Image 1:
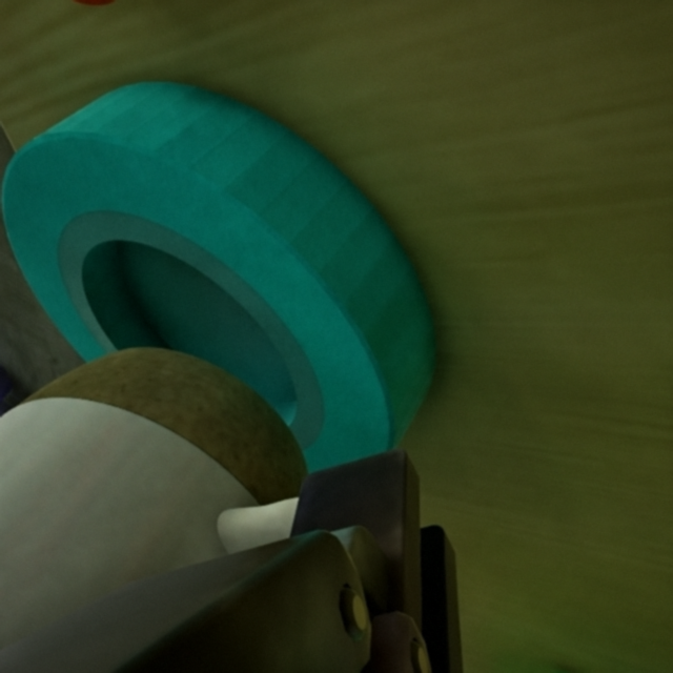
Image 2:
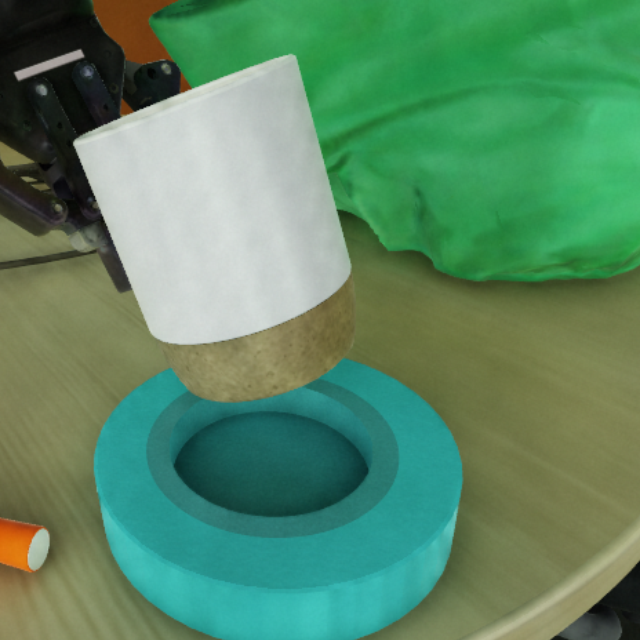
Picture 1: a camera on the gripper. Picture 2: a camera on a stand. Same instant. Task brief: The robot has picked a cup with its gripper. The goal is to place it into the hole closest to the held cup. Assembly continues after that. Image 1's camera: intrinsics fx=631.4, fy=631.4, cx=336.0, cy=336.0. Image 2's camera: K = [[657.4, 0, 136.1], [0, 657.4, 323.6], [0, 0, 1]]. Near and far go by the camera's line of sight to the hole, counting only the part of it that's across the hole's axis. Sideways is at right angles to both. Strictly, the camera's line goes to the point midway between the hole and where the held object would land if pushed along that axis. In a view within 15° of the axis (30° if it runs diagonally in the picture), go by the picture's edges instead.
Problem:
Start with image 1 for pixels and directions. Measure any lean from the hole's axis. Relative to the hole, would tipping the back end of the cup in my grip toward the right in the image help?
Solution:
No
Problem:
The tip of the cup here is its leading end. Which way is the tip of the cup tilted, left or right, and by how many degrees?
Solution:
Left, 2 degrees
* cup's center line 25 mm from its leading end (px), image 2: [250, 306]
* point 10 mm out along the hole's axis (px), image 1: [166, 369]
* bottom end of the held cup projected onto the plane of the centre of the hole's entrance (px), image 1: [244, 384]
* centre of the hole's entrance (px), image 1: [185, 348]
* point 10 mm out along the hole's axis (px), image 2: [267, 423]
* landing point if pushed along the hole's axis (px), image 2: [268, 407]
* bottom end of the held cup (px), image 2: [267, 357]
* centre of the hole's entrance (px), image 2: [267, 441]
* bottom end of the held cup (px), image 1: [192, 450]
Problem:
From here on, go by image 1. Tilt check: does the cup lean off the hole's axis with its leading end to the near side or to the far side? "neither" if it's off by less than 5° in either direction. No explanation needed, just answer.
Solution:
far side
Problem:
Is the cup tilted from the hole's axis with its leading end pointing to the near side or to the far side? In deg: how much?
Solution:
17° to the far side
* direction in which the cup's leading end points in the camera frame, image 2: [0.35, 0.88, 0.32]
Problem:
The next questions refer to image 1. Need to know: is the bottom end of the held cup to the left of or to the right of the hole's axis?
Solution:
right
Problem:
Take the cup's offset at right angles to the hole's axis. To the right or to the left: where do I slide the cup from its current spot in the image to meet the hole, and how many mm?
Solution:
To the left, 22 mm
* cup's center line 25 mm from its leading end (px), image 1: [146, 514]
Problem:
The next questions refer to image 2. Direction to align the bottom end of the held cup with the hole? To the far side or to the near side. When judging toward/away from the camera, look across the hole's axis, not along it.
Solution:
near side
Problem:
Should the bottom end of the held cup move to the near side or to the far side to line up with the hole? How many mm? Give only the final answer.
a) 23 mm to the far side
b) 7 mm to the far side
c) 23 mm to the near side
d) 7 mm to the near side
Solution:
c
